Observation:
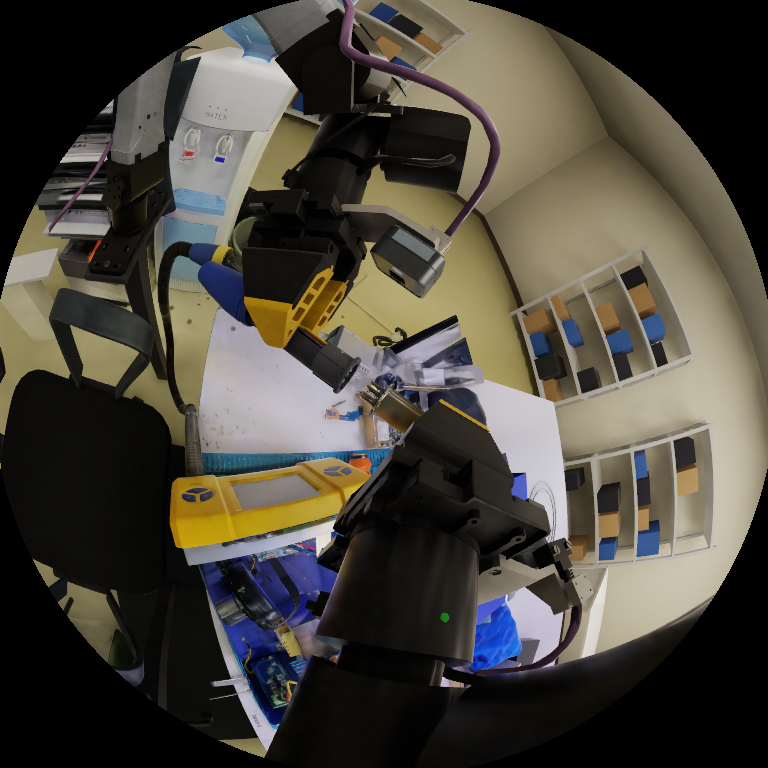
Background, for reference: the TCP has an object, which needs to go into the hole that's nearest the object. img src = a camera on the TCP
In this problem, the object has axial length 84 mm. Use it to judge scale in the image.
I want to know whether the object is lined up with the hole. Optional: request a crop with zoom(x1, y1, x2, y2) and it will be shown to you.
zoom(330, 340, 440, 450)
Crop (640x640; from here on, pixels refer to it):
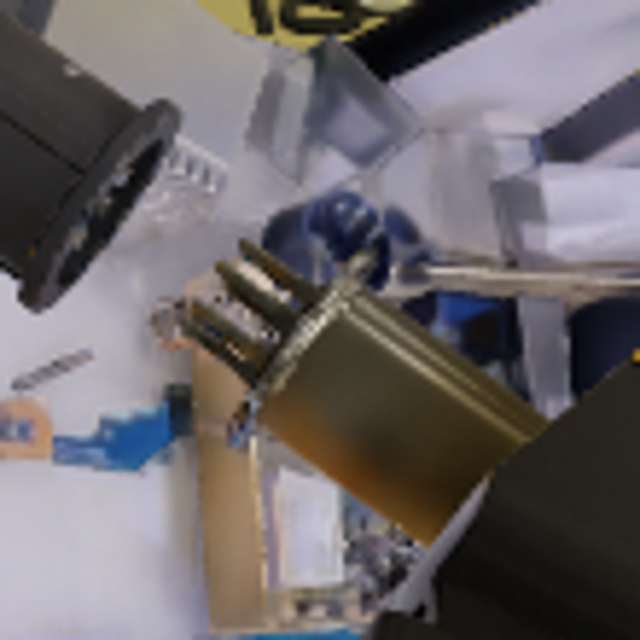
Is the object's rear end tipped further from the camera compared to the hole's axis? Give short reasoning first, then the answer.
If it were straight, the object would be seen about 86° from end-on
It's seen about 80° from end-on
Its rear end leans 86 - 80 = 6° nearer to the camera, so its leading end points further from the camera
=> No
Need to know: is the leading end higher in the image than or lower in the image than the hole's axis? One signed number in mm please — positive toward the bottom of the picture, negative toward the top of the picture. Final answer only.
-0.5
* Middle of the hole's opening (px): (110, 212)
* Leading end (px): (213, 282)
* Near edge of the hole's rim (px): (98, 204)
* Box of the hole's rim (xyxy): [56, 139, 163, 285]
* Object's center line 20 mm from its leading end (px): (348, 382)
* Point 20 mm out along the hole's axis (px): (246, 311)
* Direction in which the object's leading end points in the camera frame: [-0.80, -0.58, 0.13]
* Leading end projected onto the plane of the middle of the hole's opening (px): (114, 210)
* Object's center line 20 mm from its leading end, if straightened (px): (350, 380)
